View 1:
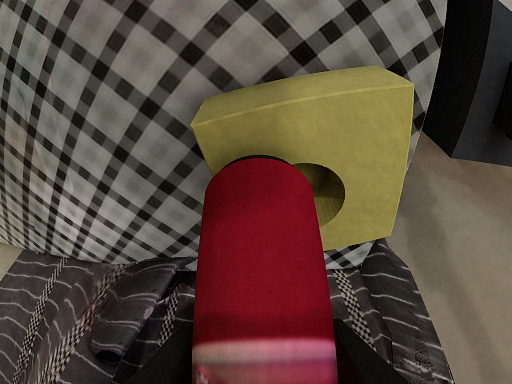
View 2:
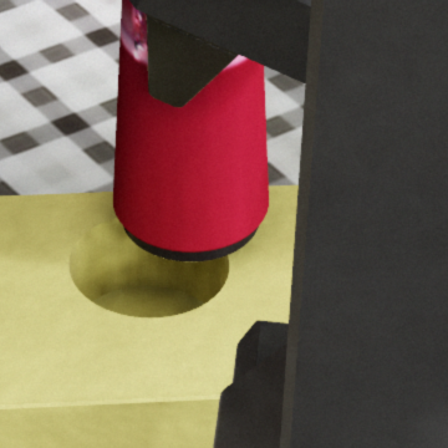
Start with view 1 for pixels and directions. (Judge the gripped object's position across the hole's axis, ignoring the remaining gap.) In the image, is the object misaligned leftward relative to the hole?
Yes

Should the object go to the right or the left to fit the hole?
It should go to the right.

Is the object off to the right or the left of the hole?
It's off to the left.

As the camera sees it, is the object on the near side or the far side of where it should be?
the near side

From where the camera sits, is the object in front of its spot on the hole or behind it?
in front

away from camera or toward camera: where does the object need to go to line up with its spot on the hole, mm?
away from camera, 13.2 mm
